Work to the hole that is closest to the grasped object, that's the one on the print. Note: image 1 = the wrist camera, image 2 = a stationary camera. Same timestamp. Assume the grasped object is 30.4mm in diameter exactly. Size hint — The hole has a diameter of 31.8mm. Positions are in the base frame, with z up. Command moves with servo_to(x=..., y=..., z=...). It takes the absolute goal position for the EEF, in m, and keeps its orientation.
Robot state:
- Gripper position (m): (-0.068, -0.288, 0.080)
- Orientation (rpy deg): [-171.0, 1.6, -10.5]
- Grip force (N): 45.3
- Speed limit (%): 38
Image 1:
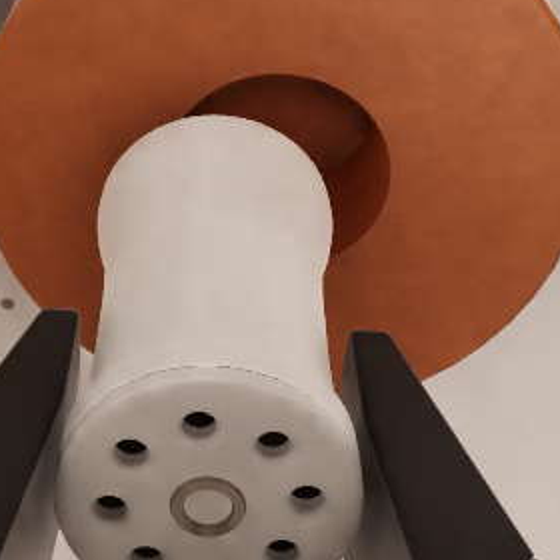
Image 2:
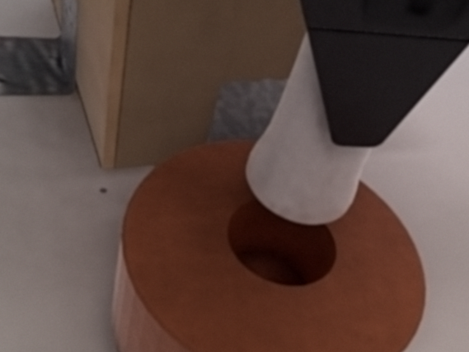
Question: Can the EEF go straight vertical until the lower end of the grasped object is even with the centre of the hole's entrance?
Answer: servo_to(x=-0.068, y=-0.288, z=0.066)

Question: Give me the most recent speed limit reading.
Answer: 38%

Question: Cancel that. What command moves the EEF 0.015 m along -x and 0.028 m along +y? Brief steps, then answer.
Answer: Now at (-0.068, -0.288, 0.080)
Move by (-0.015, 0.028, 0.000)
x: -0.068 - 0.015 = -0.083
y: -0.288 + 0.028 = -0.260
z: 0.080 + 0.000 = 0.080
Answer: servo_to(x=-0.083, y=-0.260, z=0.080)
